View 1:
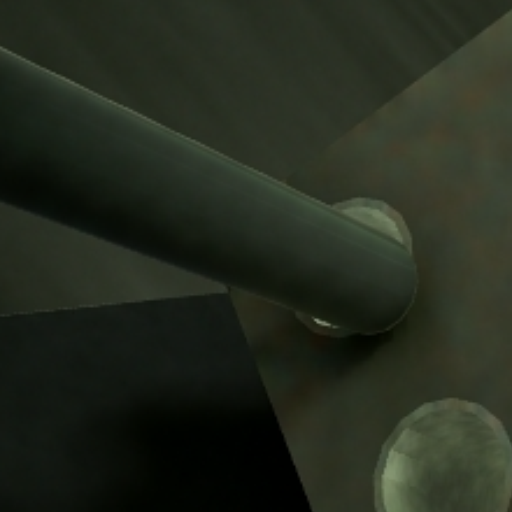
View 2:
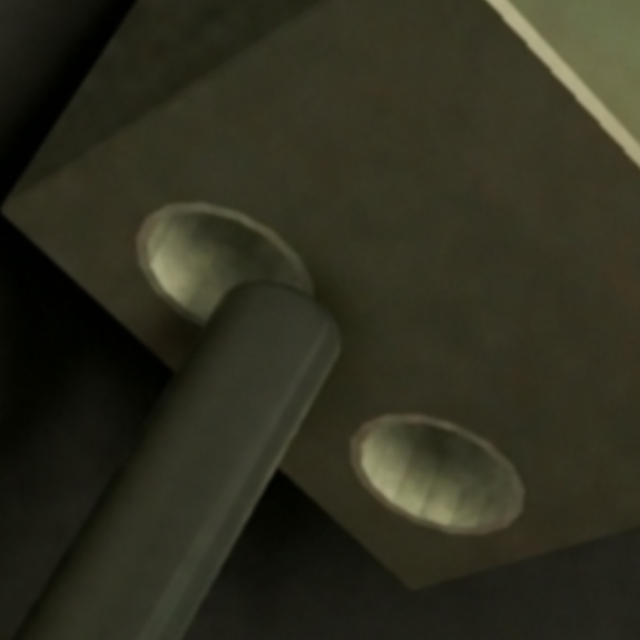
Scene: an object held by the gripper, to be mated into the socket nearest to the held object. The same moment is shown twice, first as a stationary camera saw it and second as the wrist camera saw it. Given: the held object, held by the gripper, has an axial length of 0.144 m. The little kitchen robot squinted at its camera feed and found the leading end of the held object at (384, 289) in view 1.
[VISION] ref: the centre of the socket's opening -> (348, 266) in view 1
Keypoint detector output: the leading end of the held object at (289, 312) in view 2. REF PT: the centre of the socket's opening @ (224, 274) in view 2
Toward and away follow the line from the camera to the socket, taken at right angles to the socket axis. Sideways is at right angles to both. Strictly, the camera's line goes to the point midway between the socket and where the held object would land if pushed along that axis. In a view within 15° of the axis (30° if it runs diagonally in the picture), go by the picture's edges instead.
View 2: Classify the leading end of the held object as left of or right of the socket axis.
right
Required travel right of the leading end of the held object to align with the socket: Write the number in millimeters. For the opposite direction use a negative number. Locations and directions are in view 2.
-6.5
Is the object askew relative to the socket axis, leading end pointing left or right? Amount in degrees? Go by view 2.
right, 3°
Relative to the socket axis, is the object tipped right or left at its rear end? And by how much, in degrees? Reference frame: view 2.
left, 3°
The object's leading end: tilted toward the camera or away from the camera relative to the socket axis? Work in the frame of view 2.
toward
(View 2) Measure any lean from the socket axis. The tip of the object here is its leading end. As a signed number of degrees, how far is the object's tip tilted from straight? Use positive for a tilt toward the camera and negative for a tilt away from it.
+5°
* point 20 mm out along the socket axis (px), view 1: (231, 198)
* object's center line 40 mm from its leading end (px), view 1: (81, 159)
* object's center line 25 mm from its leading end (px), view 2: (159, 538)
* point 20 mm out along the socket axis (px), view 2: (134, 443)
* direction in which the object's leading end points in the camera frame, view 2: [0.45, -0.72, 0.53]
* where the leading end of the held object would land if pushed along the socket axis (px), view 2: (292, 306)
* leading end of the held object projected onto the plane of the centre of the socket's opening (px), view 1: (388, 291)
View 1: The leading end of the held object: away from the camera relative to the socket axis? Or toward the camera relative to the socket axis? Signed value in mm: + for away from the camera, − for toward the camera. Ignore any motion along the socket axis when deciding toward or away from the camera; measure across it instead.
-6.5
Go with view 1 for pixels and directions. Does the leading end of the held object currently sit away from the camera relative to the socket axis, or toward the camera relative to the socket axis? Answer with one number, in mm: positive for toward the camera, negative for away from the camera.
+6.5
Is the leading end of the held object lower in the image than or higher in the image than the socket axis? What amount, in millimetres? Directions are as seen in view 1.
lower, 0.2 mm
